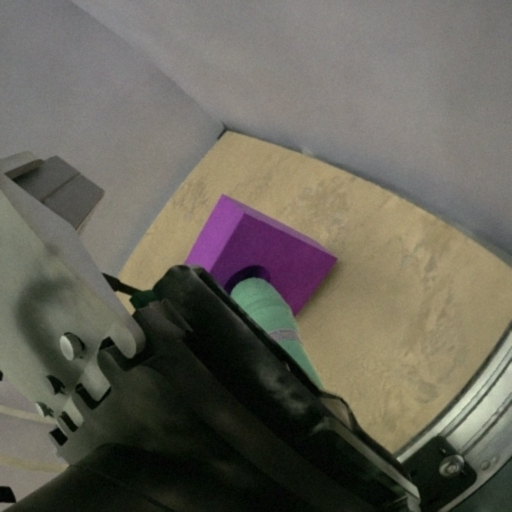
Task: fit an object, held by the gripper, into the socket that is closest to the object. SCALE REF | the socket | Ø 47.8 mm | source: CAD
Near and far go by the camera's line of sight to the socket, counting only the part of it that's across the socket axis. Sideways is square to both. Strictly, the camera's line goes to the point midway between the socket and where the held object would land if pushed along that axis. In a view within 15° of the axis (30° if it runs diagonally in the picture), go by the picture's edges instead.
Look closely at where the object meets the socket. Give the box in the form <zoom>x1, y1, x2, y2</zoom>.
<zoom>190, 230, 300, 340</zoom>
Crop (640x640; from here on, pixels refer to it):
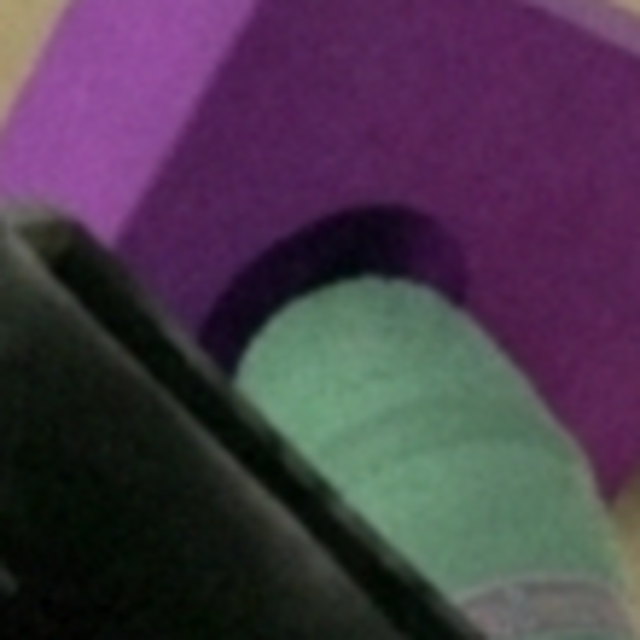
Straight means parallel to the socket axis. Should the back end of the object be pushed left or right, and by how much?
Right, 9°
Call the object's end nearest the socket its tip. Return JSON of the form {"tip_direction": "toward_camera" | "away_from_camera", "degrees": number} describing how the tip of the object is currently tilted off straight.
{"tip_direction": "away_from_camera", "degrees": 10}
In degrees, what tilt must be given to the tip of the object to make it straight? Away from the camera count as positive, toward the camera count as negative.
-10°
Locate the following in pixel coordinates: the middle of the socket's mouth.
[333, 335]
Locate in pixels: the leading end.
[347, 364]
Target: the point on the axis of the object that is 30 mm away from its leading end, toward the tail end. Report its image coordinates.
[410, 504]
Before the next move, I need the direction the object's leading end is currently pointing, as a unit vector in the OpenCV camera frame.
[-0.29, -0.51, 0.81]
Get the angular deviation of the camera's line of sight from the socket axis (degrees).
51°
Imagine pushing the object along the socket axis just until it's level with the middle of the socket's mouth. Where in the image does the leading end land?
[328, 338]
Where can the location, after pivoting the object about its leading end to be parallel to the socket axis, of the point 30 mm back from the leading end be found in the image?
[452, 503]
